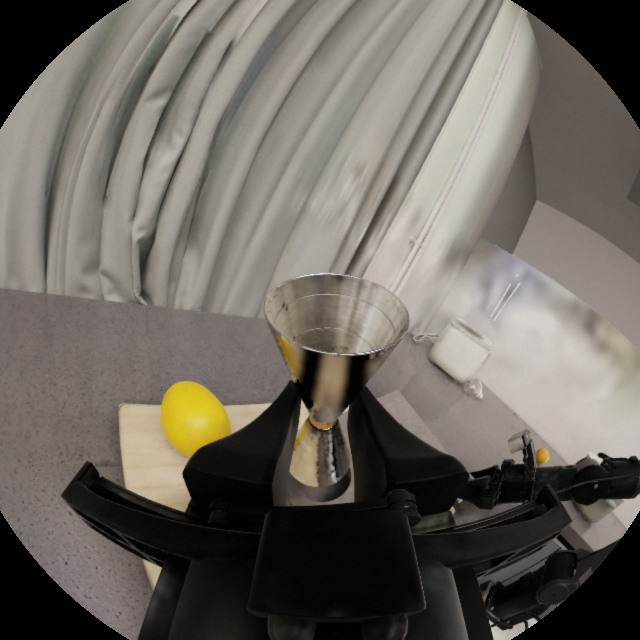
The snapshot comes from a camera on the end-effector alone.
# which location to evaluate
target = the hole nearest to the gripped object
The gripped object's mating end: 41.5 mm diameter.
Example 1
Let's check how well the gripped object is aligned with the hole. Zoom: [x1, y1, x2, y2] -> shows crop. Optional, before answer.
[80, 260, 440, 620]
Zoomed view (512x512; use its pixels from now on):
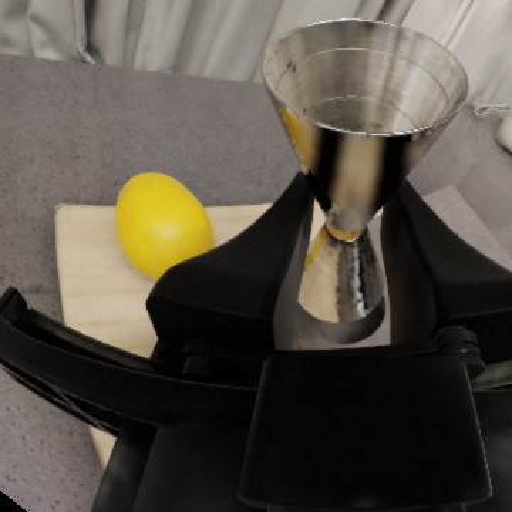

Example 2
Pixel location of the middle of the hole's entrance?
[345, 307]

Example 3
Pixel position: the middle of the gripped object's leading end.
[338, 280]

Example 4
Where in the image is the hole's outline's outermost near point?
[359, 341]

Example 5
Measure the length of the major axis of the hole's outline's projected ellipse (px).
79

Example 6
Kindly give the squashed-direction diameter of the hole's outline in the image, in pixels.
69

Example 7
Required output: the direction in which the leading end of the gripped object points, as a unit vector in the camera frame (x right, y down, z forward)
[-0.06, 0.81, 0.58]

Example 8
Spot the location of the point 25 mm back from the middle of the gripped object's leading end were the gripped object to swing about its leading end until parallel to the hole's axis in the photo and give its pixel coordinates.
[328, 255]

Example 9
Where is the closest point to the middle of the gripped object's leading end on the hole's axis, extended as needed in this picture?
[334, 279]

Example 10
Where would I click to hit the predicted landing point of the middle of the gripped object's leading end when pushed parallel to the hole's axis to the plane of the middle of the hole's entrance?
[349, 309]

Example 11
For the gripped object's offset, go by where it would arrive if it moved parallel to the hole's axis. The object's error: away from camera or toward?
Toward the camera.

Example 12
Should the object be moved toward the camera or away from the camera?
away from the camera

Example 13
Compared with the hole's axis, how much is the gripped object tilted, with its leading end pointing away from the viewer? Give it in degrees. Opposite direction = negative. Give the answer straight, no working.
5

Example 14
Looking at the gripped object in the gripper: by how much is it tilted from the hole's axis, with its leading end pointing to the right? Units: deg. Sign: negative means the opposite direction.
-11

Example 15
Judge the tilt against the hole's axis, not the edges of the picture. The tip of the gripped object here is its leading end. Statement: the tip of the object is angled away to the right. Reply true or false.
false
